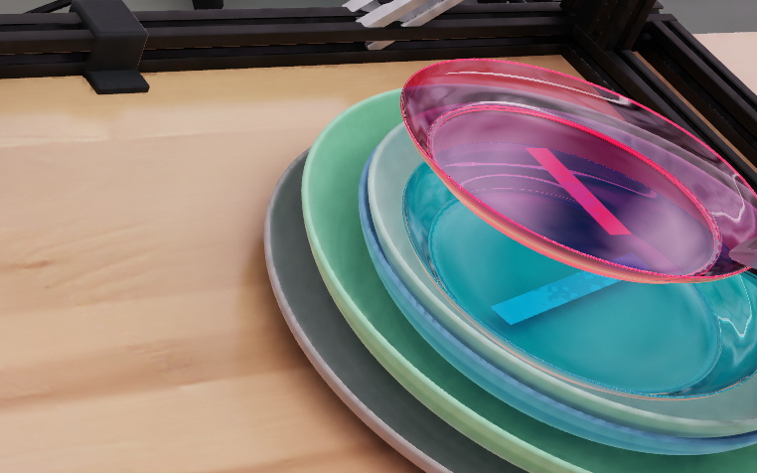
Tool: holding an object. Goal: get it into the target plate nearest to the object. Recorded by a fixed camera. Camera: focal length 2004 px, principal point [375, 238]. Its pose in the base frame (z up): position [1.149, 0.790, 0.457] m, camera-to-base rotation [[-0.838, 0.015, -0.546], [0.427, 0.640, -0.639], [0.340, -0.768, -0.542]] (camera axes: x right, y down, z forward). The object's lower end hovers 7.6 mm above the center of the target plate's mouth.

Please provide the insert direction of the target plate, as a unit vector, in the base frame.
[0.00, 0.00, -1.00]

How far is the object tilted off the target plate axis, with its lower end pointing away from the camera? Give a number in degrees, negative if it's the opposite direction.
-4

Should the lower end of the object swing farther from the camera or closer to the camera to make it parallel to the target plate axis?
farther

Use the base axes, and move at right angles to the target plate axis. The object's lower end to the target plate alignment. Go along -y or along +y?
+y

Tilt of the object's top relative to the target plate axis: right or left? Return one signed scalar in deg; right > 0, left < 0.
-2

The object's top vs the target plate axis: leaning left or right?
left

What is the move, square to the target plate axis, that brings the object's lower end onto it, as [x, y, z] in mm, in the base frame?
[-1.7, 28.6, 0.0]

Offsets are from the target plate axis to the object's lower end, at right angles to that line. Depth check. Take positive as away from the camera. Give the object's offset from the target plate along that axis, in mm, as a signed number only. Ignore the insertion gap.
+18

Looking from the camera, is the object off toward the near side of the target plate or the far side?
Far side

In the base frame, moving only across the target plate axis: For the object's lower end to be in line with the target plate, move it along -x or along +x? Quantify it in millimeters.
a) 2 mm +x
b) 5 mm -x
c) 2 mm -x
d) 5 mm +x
c

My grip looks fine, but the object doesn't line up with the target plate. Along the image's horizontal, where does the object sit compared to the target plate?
To the left of it.

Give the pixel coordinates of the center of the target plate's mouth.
[605, 251]

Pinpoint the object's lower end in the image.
[573, 191]

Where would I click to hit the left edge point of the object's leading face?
[429, 124]

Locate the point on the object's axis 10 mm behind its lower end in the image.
[583, 170]

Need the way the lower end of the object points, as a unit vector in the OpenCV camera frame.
[-0.33, 0.82, 0.47]

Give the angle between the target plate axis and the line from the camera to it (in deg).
60°

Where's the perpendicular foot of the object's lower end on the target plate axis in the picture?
[613, 237]

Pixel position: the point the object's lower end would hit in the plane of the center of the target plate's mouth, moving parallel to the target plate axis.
[566, 206]
